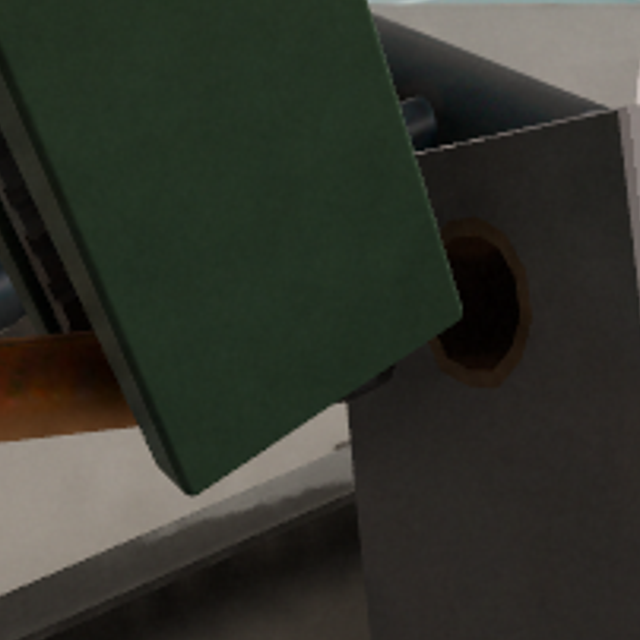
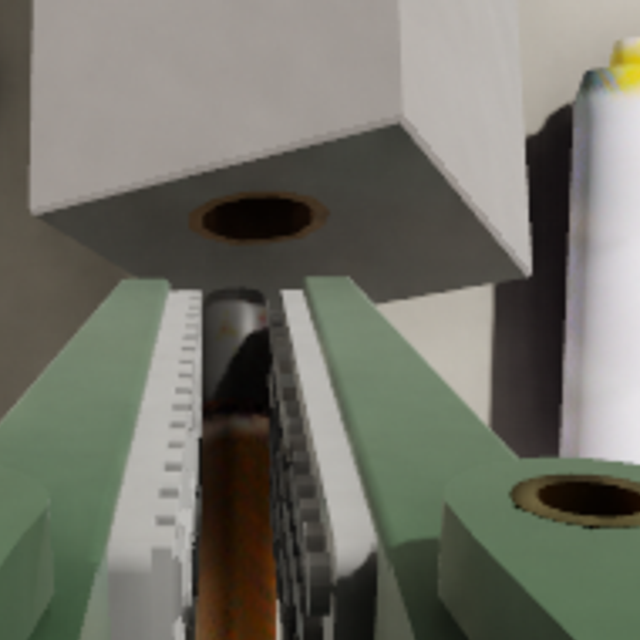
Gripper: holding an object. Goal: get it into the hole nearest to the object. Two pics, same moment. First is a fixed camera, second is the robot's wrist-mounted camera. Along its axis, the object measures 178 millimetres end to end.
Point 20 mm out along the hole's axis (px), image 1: [243, 324]
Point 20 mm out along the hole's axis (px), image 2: [261, 414]
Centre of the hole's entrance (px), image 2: [258, 219]
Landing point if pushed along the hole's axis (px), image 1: [444, 344]
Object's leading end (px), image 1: [373, 351]
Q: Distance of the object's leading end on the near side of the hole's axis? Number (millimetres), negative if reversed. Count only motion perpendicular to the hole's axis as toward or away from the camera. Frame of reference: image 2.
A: -4
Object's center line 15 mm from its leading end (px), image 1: [198, 368]
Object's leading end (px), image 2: [234, 297]
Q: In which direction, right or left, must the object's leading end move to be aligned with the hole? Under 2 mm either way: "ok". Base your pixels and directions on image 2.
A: Right
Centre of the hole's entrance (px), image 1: [472, 303]
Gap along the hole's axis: 7 mm
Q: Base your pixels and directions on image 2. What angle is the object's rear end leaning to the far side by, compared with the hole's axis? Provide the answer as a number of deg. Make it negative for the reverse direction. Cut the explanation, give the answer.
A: 0
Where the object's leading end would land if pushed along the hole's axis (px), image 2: [233, 237]
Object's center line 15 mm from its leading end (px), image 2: [234, 440]
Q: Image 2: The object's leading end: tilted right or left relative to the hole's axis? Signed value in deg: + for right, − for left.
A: 1
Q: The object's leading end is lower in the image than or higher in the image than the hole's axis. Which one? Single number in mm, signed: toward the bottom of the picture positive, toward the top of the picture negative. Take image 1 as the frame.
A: 3
